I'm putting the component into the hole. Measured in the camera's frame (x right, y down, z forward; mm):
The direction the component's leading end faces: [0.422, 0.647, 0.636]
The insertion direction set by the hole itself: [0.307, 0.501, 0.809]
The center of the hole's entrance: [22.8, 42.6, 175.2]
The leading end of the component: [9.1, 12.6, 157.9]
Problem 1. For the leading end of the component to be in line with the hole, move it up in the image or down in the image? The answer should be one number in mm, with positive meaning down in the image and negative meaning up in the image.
16
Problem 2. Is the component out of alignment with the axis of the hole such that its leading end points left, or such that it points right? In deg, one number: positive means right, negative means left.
8
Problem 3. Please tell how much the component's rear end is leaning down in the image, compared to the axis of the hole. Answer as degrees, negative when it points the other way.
-12
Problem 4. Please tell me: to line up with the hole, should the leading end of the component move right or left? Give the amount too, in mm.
Right, 4 mm
